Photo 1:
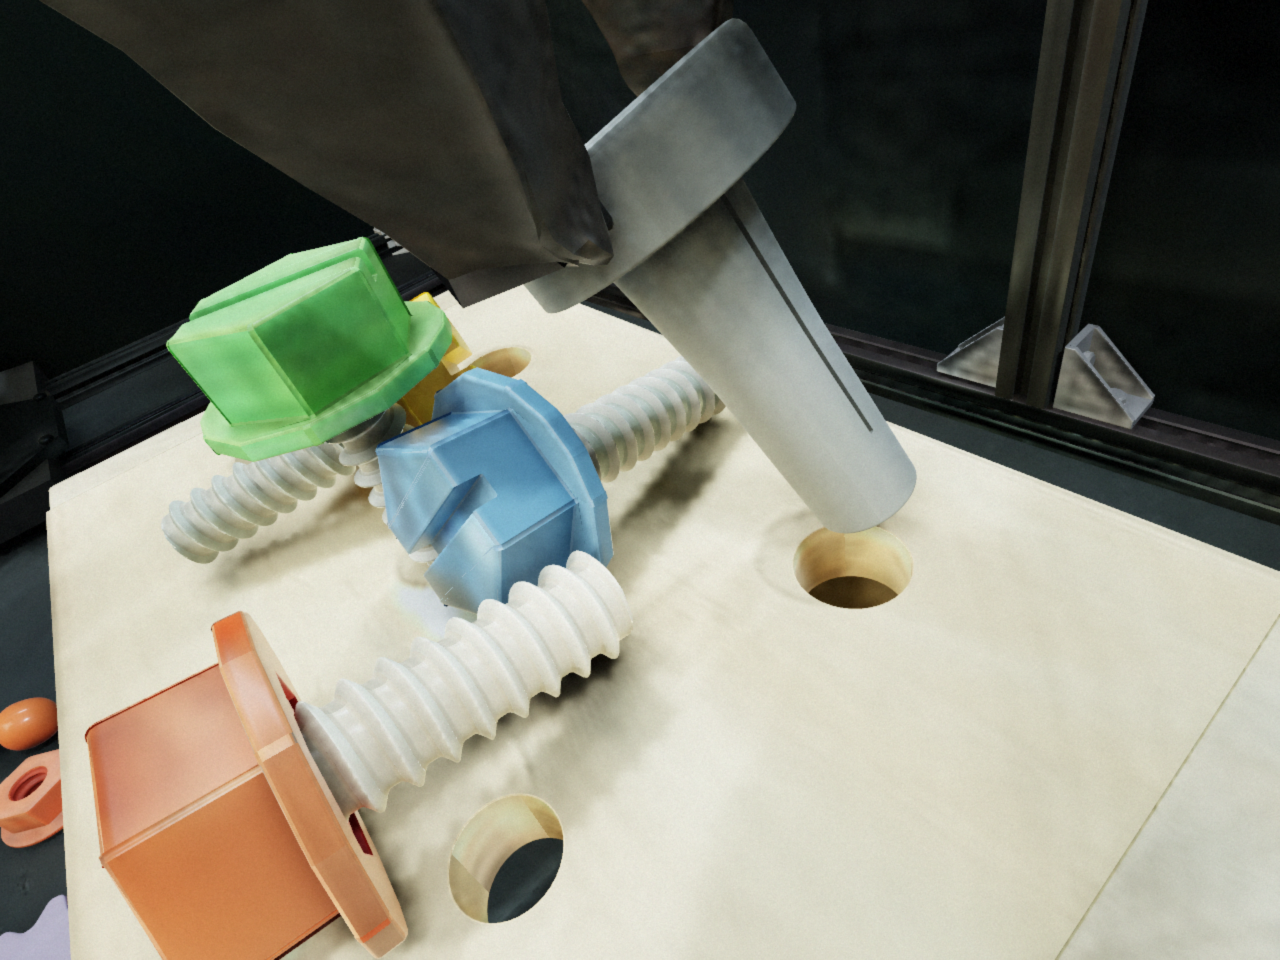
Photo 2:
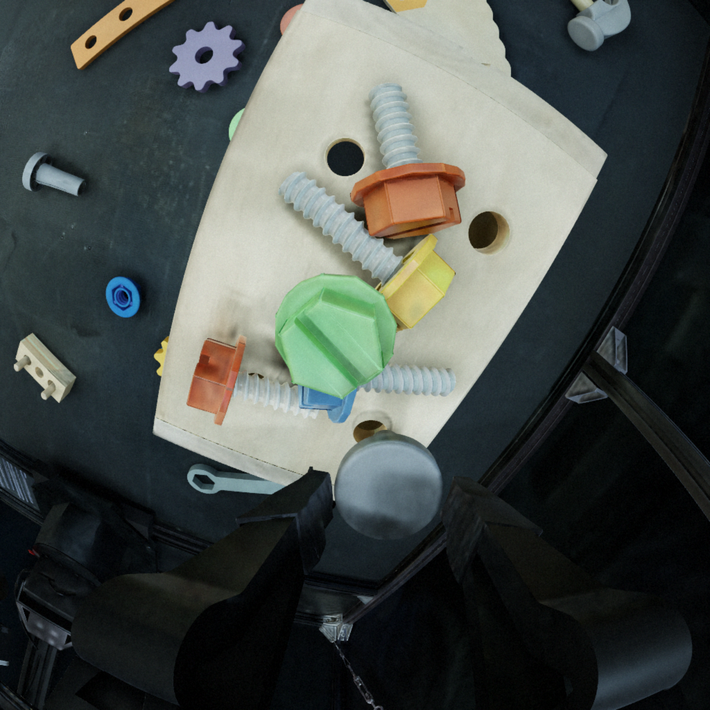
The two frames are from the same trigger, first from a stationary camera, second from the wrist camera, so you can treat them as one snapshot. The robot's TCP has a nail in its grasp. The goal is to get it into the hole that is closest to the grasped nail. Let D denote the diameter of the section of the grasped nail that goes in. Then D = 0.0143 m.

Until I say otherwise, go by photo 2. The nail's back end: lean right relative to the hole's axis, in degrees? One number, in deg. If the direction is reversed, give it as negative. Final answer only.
-1

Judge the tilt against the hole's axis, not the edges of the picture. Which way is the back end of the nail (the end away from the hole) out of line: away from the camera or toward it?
Toward it

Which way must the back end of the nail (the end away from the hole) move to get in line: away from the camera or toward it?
Away from the camera

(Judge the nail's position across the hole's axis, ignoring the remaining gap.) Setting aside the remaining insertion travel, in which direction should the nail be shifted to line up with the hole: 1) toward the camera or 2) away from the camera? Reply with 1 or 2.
1

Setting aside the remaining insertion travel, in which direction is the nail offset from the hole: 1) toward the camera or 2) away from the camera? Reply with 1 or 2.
2

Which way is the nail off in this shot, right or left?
It's off to the right.

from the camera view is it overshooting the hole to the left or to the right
to the right
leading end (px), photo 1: x=866, y=494
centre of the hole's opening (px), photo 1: x=851, y=562
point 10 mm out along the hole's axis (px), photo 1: x=849, y=509
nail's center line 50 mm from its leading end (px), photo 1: x=634, y=172
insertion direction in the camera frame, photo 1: [0.21, 0.75, 0.63]
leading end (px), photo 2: x=385, y=445
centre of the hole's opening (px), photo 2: x=370, y=433
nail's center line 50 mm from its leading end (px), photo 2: x=388, y=488
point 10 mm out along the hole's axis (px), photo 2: x=371, y=448
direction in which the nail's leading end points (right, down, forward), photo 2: [0.06, -0.02, 1.00]
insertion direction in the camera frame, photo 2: [-0.01, -0.47, 0.88]
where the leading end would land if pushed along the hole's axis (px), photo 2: x=384, y=434
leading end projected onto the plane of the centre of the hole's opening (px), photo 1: x=866, y=531
